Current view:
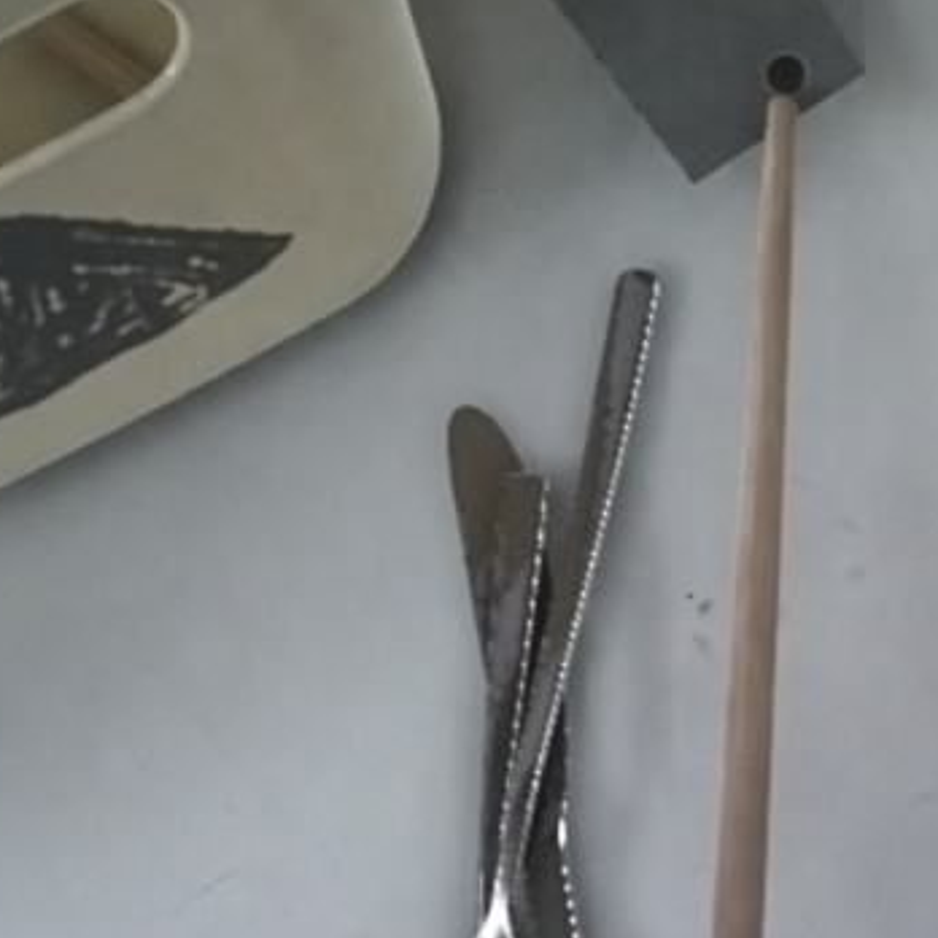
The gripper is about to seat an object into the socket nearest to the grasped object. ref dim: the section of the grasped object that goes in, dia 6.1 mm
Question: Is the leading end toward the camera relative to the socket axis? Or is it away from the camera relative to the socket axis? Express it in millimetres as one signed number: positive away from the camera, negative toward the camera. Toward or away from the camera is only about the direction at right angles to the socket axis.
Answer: 4.0

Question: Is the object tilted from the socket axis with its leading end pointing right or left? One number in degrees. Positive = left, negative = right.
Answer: -1

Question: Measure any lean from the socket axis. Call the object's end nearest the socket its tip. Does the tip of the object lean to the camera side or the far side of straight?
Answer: It leans to the camera side, by 13°.

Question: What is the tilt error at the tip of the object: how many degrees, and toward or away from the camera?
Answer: 13° toward the camera

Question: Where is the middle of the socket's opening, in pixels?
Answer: (786, 75)

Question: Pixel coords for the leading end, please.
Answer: (783, 104)

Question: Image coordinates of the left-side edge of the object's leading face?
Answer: (768, 103)

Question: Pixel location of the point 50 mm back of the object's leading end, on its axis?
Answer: (772, 298)

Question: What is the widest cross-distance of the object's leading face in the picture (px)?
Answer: 29 px

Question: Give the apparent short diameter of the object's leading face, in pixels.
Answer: 25 px

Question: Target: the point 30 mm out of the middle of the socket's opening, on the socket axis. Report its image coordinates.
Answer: (783, 151)

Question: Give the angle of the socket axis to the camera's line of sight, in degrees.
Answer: 24°

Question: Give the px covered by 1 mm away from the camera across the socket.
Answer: 5.3

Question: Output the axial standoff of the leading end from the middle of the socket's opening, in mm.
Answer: 3.7 mm

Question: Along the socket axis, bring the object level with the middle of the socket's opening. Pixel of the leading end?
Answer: (783, 95)
